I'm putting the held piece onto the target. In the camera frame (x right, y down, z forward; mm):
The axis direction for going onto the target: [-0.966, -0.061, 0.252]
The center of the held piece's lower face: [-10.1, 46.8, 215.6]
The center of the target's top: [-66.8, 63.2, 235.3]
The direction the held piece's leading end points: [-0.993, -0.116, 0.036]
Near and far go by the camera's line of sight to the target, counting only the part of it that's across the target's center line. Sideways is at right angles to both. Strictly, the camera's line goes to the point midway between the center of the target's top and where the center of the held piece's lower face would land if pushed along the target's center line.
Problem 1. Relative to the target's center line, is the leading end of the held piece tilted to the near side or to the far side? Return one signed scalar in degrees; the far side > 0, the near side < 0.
-13

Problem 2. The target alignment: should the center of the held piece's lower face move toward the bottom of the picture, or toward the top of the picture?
Down

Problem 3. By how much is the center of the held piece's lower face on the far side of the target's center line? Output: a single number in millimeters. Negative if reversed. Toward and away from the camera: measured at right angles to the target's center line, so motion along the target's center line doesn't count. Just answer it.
-10.1
